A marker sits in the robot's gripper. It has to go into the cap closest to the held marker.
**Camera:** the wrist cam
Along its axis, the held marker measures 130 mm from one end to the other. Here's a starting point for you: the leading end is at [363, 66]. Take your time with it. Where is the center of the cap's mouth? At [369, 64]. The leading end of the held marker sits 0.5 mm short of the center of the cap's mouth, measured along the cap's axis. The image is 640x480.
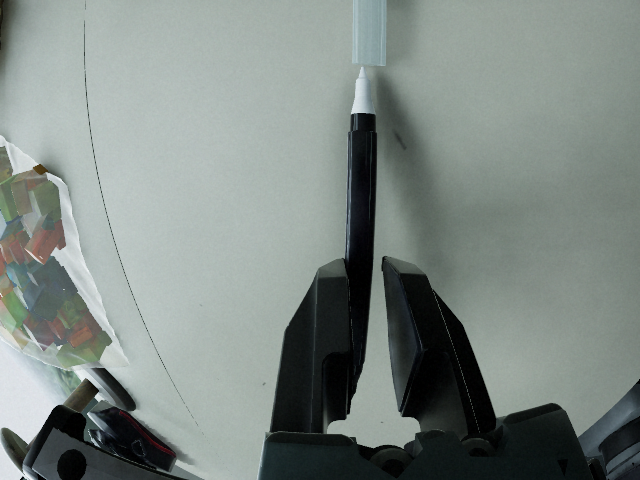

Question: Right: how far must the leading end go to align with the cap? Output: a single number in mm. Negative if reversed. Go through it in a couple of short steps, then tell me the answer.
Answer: Leading end at [363, 66], cap at [369, 64]
Gap along the axis ≈ 0.5 mm
Pushed straight in, it lands at [363, 64]
Its miss has a component of 6.1 px left
Scale that way ≈ 3.05 px/mm
Offset = 6.1 / 3.05 = 2.0 mm
Answer: 2.0

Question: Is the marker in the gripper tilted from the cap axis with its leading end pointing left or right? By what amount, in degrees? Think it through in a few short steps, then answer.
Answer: Leading end at [363, 66]
50 mm back along its center line: [361, 213]
If it were straight, that would be at [357, 202]
The difference has a component of 4.2 px right
At about 2.81 px/mm, that's 4.2 / 2.81 = 1.5 mm
Its rear end leans asin(1.5 / 50) = 2° that way, so its leading end points left
Answer: 2° left

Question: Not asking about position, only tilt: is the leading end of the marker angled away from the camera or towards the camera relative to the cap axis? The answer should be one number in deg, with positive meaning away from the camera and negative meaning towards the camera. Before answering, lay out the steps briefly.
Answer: If it were straight, the marker would be seen about 87° from end-on
It's seen about 70° from end-on
Its rear end leans 87 - 70 = 17° towards the camera, so its leading end points away from the camera
Answer: 17
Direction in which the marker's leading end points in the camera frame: [0.01, -0.97, -0.23]
